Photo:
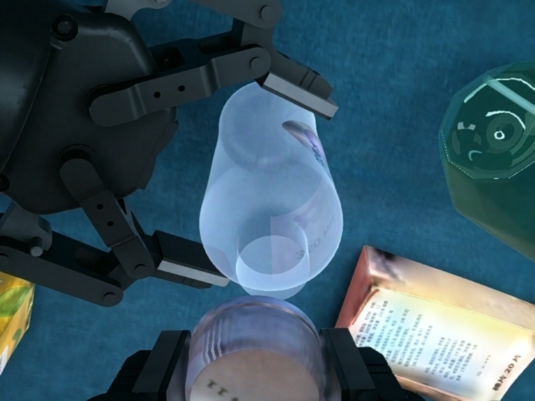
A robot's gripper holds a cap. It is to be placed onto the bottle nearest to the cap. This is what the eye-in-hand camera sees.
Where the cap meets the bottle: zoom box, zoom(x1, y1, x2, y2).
zoom(100, 101, 400, 401)
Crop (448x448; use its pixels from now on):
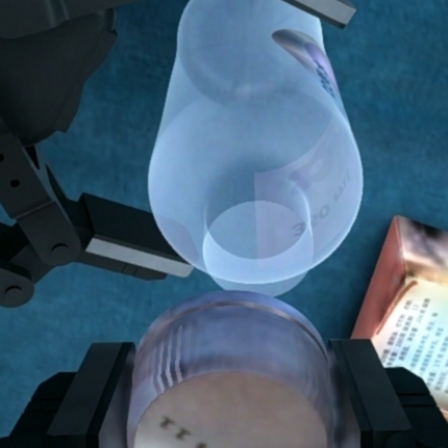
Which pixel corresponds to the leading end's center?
(231, 370)
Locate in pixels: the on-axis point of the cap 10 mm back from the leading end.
(231, 411)
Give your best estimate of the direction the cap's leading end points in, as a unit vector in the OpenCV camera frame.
[-0.02, -0.43, 0.90]
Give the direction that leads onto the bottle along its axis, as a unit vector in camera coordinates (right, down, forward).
[-0.02, -0.37, 0.93]
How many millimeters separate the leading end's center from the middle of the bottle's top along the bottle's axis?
51 mm
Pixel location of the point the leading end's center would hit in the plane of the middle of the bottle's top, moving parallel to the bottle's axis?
(230, 232)
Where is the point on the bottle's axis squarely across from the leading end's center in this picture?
(268, 393)
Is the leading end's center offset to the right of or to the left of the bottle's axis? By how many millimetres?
Left, 6 mm
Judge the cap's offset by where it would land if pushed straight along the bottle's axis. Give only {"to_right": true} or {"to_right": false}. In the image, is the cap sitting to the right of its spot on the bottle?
{"to_right": false}
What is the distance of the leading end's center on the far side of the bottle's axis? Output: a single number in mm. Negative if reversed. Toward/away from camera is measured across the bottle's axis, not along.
-5
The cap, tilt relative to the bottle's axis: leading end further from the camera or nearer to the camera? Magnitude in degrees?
Nearer, 4°
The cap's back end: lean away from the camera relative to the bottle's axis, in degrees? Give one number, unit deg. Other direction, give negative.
4
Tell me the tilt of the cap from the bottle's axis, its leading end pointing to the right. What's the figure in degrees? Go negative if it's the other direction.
0
